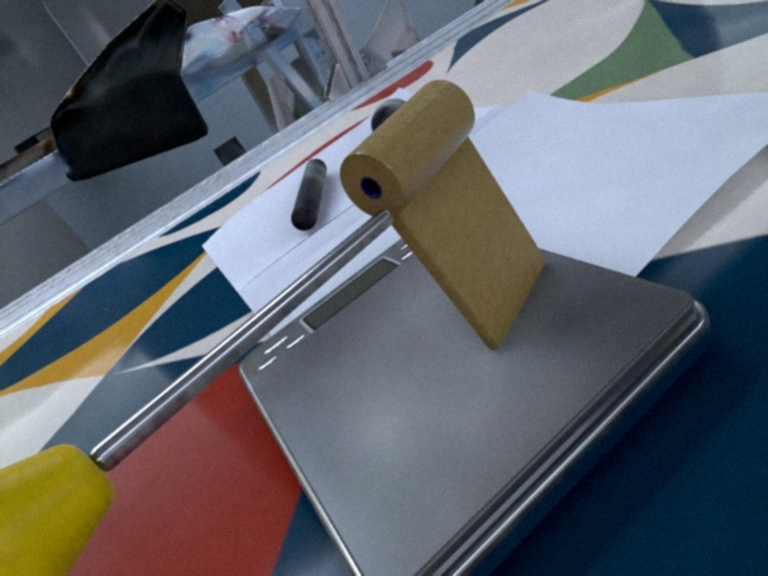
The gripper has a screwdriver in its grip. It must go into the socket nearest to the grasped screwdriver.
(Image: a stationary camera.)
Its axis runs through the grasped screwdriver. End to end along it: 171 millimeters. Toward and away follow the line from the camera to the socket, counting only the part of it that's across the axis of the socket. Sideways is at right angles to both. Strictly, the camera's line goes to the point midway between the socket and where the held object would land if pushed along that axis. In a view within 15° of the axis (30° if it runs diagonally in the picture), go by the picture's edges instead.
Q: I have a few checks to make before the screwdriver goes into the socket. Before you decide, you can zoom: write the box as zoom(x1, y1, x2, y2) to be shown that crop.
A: zoom(300, 180, 440, 320)
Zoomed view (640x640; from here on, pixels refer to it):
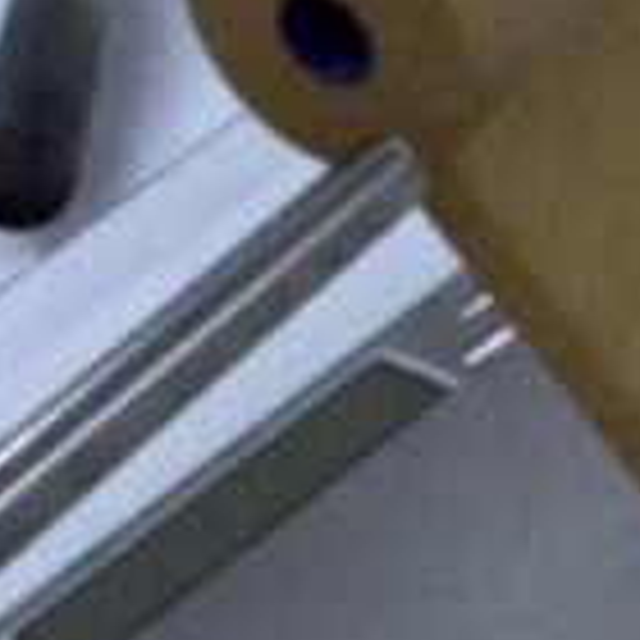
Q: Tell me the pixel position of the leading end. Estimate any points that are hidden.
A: (401, 163)
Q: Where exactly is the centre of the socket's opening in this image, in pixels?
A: (324, 36)
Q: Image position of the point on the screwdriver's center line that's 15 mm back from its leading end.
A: (218, 319)
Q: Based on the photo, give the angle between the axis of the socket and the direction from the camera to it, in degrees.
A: 50
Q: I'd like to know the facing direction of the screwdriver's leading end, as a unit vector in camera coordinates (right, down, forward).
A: [0.59, -0.58, 0.57]
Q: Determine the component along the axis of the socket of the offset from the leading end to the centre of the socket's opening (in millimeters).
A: 2
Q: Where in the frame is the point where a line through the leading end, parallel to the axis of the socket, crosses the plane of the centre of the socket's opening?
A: (422, 140)
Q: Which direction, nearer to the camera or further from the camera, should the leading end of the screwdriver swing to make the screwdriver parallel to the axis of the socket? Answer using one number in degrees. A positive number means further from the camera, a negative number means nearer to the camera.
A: -1
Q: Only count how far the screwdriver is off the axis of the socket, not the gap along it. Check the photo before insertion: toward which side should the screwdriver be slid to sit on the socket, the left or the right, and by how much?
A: The left, 7 mm
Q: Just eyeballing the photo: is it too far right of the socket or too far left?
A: It's too far right.
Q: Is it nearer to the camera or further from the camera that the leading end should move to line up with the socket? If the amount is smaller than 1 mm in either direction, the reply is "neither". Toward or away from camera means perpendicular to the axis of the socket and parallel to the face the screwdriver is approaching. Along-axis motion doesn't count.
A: neither
